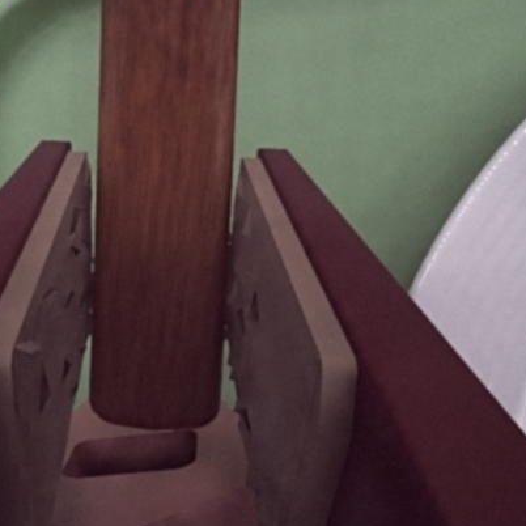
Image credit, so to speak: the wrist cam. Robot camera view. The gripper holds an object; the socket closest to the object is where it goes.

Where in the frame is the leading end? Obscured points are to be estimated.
[155, 418]
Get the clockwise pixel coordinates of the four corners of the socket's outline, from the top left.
[77, 440], [198, 428], [195, 467], [56, 480]
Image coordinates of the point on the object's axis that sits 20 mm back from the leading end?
[160, 271]
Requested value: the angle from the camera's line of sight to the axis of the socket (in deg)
65
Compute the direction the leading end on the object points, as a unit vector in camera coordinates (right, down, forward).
[-0.03, 0.97, 0.25]
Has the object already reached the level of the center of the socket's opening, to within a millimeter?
No
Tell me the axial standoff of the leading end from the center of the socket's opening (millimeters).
6
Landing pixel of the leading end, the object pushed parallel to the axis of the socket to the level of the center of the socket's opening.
[161, 462]
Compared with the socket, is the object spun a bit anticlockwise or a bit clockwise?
anticlockwise
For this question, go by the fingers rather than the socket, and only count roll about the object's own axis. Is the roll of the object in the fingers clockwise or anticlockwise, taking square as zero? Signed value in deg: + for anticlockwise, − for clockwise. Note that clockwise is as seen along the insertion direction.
-1
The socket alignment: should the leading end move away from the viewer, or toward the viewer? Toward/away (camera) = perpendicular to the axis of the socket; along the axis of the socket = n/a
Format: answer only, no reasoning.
Away
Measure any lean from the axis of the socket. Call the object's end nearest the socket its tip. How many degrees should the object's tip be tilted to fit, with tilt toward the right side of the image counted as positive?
9°
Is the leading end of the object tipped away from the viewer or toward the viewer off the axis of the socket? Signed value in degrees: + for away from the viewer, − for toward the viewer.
8
